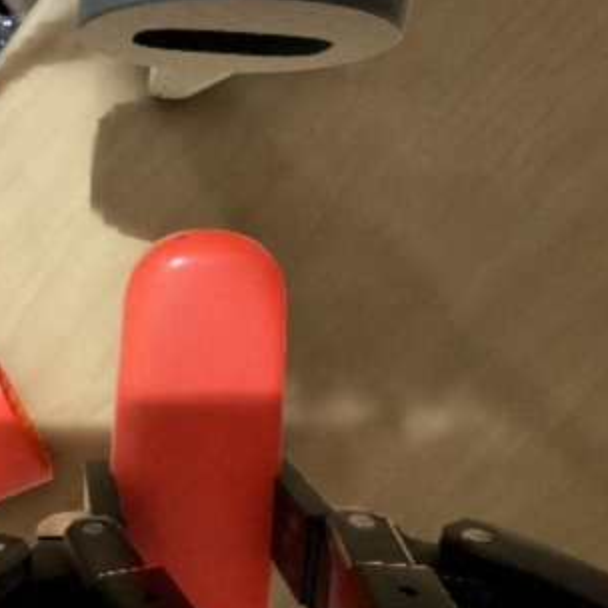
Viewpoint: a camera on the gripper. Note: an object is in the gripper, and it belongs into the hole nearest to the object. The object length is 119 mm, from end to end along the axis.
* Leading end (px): [205, 229]
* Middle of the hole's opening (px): [229, 43]
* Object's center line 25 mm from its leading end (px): [199, 340]
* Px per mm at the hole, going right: 5.5
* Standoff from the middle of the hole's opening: 34.0 mm
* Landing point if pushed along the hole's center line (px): [230, 57]

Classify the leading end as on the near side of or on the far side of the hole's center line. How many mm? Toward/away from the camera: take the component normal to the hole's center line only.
12.4 mm to the far side

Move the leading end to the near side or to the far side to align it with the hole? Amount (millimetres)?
12.4 mm to the near side

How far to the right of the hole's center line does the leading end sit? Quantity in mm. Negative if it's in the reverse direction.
+0.5

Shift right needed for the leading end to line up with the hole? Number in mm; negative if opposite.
-0.5

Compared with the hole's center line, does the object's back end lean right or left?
Right

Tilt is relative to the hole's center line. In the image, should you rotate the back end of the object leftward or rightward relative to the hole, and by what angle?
Leftward, 4.7°

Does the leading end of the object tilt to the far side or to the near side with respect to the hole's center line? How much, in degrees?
0.4° to the far side
